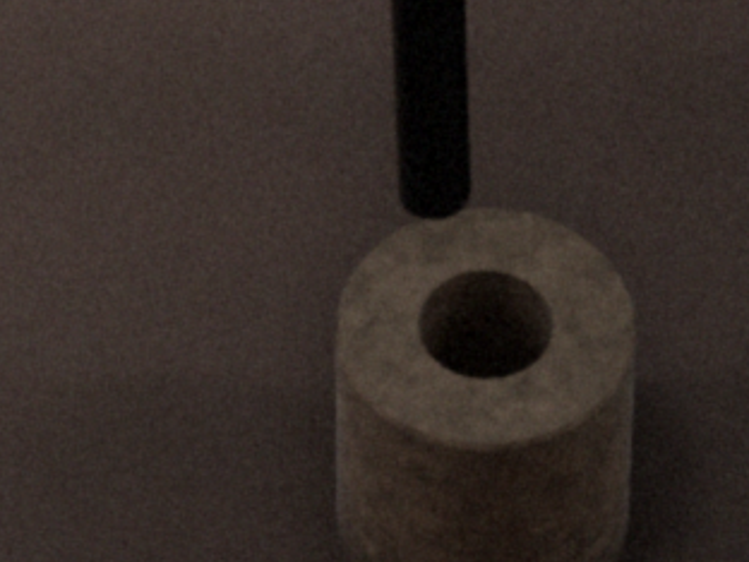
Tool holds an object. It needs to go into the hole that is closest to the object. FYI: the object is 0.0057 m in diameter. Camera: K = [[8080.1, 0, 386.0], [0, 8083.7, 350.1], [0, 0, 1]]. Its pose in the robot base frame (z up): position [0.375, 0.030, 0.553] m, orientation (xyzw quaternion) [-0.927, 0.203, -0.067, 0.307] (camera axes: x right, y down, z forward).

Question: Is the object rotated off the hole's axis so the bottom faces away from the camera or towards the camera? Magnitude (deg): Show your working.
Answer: If it were straight, the object would be seen about 38° from end-on
It's seen about 39° from end-on
Its tail end leans 39 - 38 = 1° away from the camera, so its bottom points towards the camera
=> 1° towards

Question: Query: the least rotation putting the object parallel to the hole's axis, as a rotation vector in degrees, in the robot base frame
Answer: [2, 1, 0]

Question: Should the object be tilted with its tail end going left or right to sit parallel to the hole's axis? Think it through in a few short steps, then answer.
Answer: Bottom at (434, 192)
10 mm back along its center line: (431, 111)
If it were straight, that would be at (435, 114)
The difference has a component of 3.4 px left
At about 12.64 px/mm, that's 3.4 / 12.64 = 0.3 mm
Its tail end leans asin(0.3 / 10) = 2° that way, so its bottom points right
=> Right

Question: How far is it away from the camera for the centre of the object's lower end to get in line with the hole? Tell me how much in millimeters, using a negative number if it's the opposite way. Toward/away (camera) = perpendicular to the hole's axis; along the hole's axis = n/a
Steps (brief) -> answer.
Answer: Bottom at (434, 192), hole at (485, 324)
Gap along the axis ≈ 15.3 mm
Pushed straight in, it lands at (433, 307)
Its miss has a component of 16.9 px away from the camera
Scale that way ≈ 9.81 px/mm
Offset = 16.9 / 9.81 = 1.7 mm
=> -1.7

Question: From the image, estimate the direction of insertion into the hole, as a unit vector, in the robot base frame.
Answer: [0.00, 0.00, -1.00]

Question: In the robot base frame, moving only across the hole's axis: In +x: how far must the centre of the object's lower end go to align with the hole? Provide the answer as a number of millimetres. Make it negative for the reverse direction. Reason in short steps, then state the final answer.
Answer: Move right ≈ 4.3 mm, along [0.90, -0.43, 0.00]
Move away from the camera ≈ -1.7 mm, along [0.43, 0.90, 0.00]
x: 4.3 × 0.9 + -1.7 × 0.43 = 3.1 mm
=> 3.1

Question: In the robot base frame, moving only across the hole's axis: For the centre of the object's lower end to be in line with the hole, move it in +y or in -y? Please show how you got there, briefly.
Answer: Move right ≈ 4.3 mm, along [0.90, -0.43, 0.00]
Move away from the camera ≈ -1.7 mm, along [0.43, 0.90, 0.00]
y: 4.3 × -0.43 + -1.7 × 0.9 = -3.4 mm
=> -y

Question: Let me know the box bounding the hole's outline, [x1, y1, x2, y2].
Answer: [418, 270, 552, 378]

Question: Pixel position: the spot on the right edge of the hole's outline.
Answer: (553, 325)

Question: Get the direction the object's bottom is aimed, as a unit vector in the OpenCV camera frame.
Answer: [0.03, 0.62, 0.78]
